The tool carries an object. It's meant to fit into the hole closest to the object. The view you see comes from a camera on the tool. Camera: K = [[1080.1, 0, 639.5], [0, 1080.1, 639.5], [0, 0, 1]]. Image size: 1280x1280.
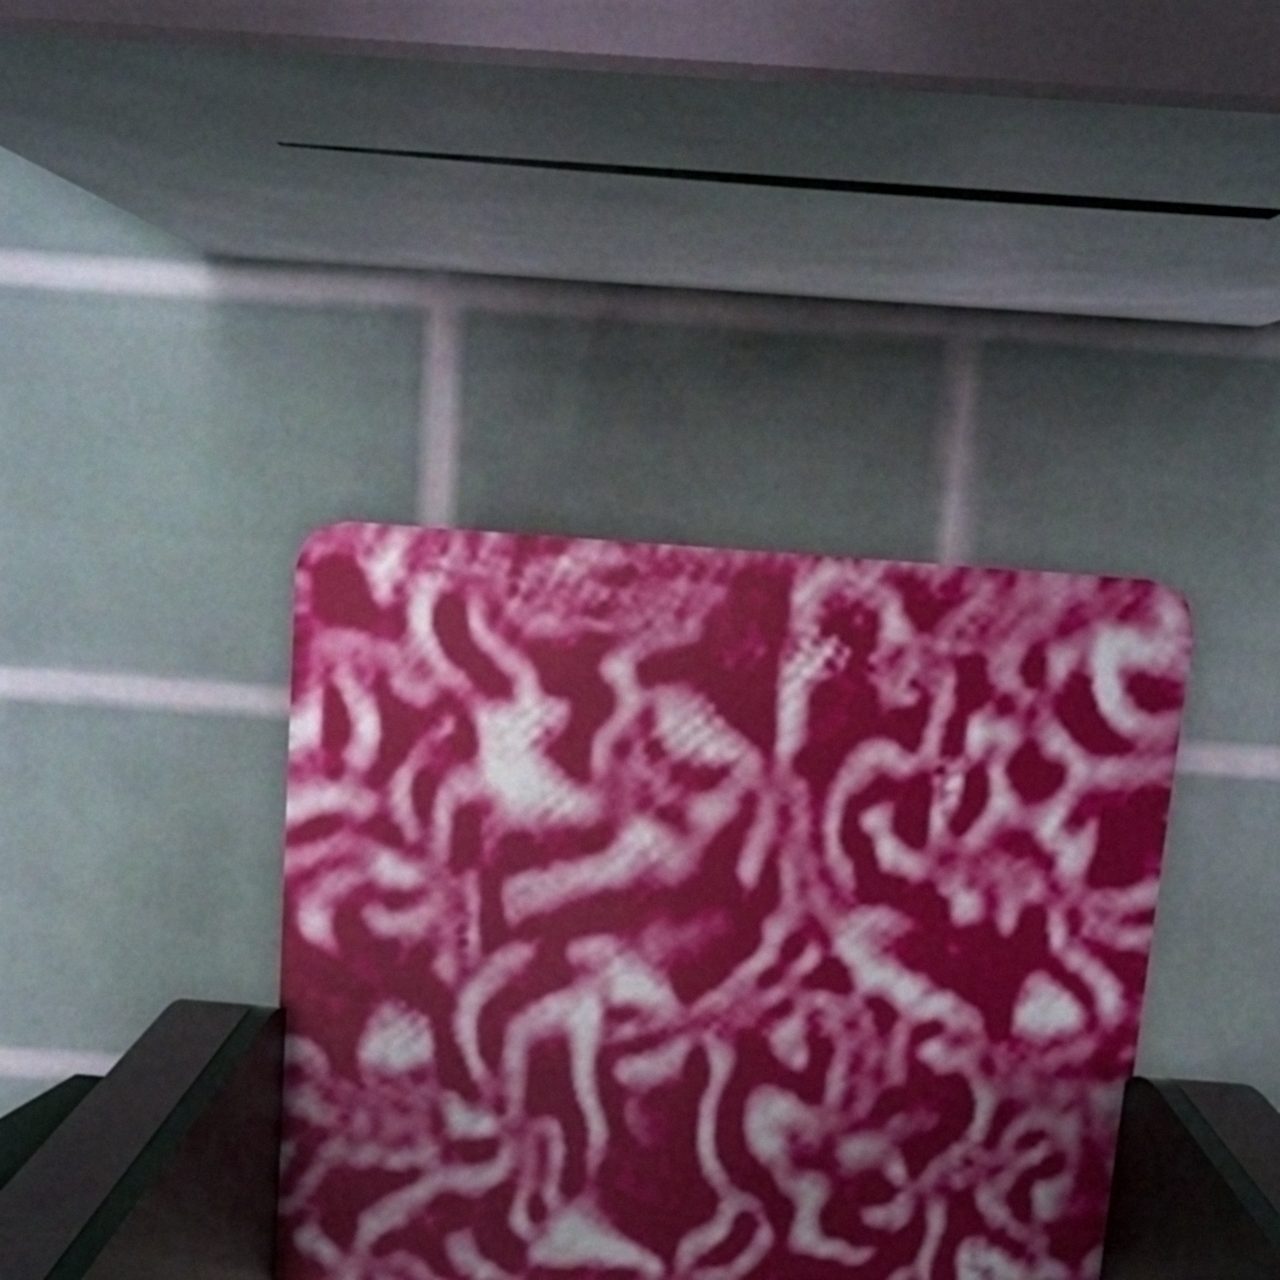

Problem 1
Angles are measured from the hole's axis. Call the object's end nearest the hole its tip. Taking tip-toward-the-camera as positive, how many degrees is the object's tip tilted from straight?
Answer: -1.8 degrees
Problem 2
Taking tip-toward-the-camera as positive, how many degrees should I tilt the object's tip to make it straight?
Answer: 1.8 degrees
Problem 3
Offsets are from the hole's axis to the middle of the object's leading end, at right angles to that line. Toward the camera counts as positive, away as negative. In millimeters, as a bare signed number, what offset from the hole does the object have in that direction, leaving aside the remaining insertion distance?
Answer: -2
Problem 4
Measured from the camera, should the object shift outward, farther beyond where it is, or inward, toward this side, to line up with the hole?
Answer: Inward
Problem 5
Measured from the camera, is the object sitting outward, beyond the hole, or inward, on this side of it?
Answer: Outward
